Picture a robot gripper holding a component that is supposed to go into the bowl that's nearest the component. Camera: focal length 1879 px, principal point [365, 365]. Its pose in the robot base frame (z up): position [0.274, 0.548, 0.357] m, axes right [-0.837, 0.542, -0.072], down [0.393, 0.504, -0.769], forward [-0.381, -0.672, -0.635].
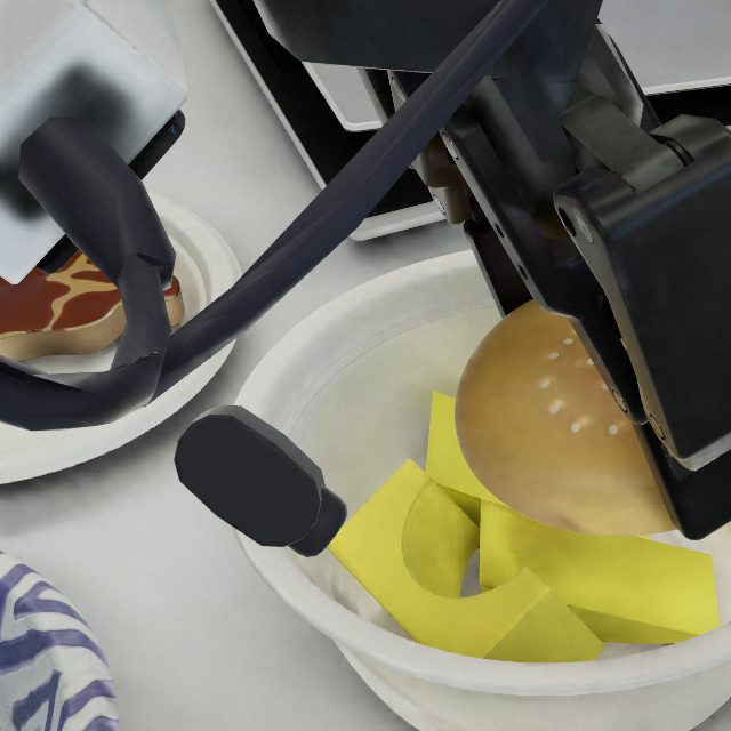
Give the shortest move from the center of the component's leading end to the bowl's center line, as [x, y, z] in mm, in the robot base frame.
[3.0, -26.1, 0.0]

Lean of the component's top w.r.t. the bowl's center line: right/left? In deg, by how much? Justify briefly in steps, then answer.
Lower end at [626, 415]
10 mm back along its center line: [625, 381]
If it were straight, that would be at [627, 381]
The difference has a component of 1.8 px left
At about 4.67 px/mm, that's 1.8 / 4.67 = 0.4 mm
Its top leans asin(0.4 / 10) = 2° that way, so its lower end points right
Final answer: left, 2°

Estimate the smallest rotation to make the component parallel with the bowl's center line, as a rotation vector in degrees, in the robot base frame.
[0, -3, 0]

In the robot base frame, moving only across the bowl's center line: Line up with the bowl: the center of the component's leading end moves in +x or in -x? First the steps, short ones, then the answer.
Move right ≈ -18.5 mm, along [-0.79, 0.62, 0.00]
Move away from the camera ≈ 18.6 mm, along [-0.62, -0.79, 0.00]
x: -18.5 × -0.79 + 18.6 × -0.62 = 3.1 mm
Final answer: +x

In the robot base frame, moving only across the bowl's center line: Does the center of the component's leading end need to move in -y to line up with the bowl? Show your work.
Move right ≈ -18.5 mm, along [-0.79, 0.62, 0.00]
Move away from the camera ≈ 18.6 mm, along [-0.62, -0.79, 0.00]
y: -18.5 × 0.62 + 18.6 × -0.79 = -26.2 mm
Final answer: yes

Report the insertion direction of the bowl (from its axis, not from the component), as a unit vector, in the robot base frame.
[0.00, 0.00, -1.00]

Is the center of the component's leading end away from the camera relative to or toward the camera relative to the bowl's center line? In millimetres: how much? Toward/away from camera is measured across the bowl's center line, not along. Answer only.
toward, 18.6 mm

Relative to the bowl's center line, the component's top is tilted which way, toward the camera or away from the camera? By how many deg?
toward, 1°

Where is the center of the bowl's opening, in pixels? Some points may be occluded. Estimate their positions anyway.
[544, 436]

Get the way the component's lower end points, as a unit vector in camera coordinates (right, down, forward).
[0.11, 0.75, 0.65]

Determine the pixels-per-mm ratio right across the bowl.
4.3

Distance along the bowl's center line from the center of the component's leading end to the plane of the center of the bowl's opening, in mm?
22.9 mm

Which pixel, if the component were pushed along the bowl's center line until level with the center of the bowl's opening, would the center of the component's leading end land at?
[624, 491]

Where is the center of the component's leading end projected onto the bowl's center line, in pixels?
[543, 361]
